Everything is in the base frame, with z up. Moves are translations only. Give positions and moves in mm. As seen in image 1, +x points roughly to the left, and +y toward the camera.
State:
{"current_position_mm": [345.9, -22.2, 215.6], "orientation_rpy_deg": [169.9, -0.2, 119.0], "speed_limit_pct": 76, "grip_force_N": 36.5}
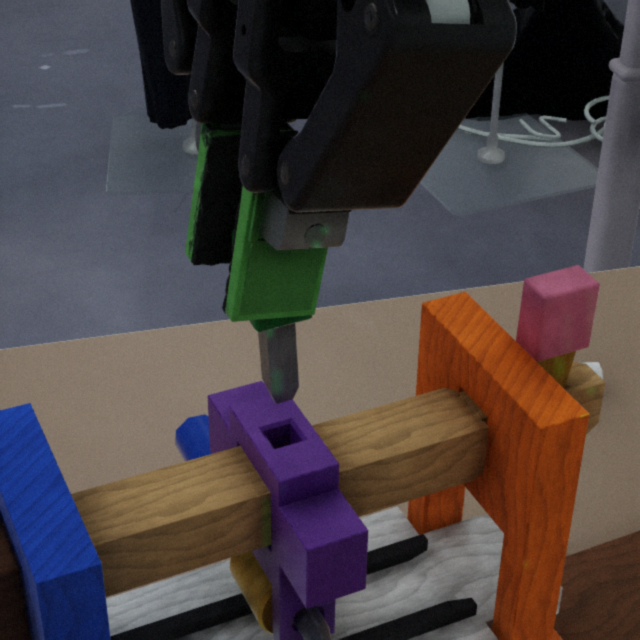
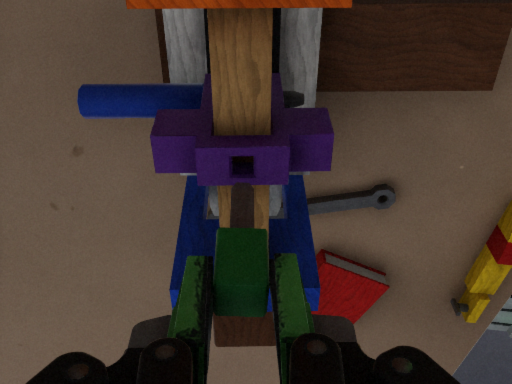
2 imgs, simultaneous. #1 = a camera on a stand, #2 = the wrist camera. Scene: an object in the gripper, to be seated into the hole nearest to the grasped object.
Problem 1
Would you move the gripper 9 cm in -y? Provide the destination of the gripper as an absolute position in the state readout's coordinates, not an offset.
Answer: [345.9, -112.2, 215.6]
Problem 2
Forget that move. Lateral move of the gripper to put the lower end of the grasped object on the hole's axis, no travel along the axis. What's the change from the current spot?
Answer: [-0.2, -0.1, 0.0]
